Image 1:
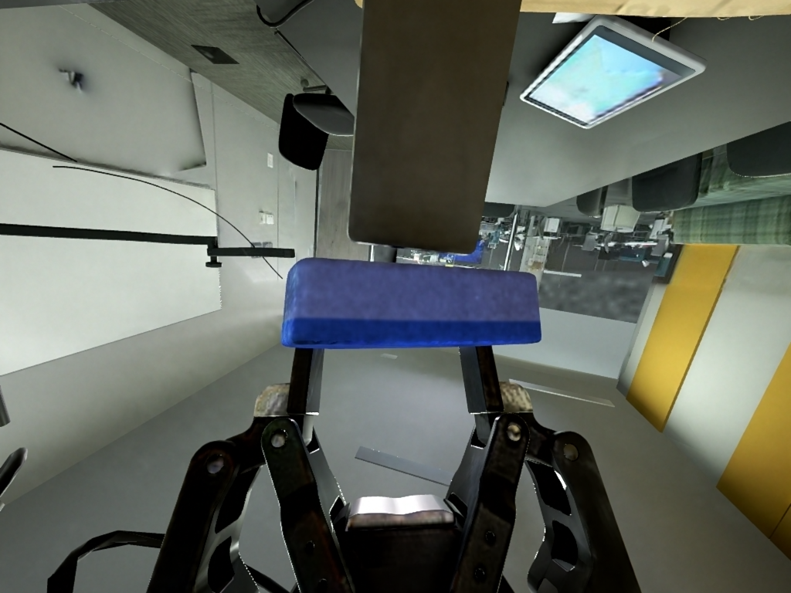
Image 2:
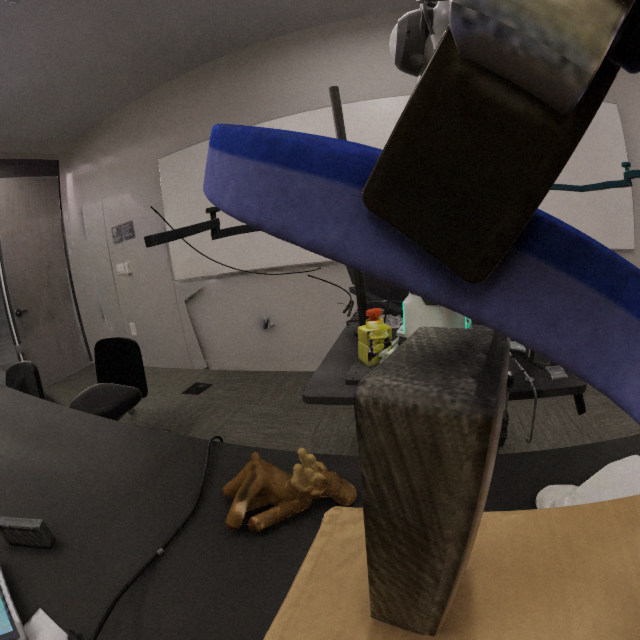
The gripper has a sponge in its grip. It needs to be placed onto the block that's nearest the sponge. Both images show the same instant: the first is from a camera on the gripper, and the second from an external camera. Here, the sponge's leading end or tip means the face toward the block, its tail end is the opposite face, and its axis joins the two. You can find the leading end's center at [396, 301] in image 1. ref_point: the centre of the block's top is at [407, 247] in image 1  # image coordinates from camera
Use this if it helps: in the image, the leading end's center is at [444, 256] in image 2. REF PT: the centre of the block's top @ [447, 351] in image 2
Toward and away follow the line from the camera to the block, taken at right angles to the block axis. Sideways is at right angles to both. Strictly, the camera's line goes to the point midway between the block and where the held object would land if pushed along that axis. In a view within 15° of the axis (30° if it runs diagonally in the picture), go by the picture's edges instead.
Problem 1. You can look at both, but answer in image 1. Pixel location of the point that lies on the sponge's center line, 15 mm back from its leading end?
[396, 335]
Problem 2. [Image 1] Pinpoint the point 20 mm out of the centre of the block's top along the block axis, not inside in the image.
[401, 292]
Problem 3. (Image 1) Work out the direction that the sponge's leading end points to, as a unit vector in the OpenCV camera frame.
[0.00, -0.98, 0.21]
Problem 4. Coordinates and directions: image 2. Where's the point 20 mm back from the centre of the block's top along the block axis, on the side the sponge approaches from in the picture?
[445, 276]
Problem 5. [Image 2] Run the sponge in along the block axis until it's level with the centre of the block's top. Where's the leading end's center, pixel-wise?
[447, 348]
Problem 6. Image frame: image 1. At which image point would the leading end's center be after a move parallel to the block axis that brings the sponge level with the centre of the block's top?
[402, 247]
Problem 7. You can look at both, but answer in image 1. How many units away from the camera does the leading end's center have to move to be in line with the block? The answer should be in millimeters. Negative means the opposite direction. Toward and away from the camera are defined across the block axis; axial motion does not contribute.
-0.3
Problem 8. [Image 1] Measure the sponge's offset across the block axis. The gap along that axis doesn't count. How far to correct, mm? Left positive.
-2.1 mm
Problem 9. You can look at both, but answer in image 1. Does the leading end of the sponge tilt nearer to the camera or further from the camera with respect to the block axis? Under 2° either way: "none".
further
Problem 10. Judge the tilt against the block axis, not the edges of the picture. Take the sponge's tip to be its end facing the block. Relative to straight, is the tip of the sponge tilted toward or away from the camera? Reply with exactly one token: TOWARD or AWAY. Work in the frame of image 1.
AWAY
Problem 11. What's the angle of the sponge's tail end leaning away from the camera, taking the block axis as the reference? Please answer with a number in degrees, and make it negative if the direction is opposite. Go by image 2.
-10
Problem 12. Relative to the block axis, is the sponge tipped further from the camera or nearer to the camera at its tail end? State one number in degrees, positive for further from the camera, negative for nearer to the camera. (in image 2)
-10
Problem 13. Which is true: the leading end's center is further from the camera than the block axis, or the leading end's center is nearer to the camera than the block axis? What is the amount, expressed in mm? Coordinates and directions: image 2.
2.1 mm further
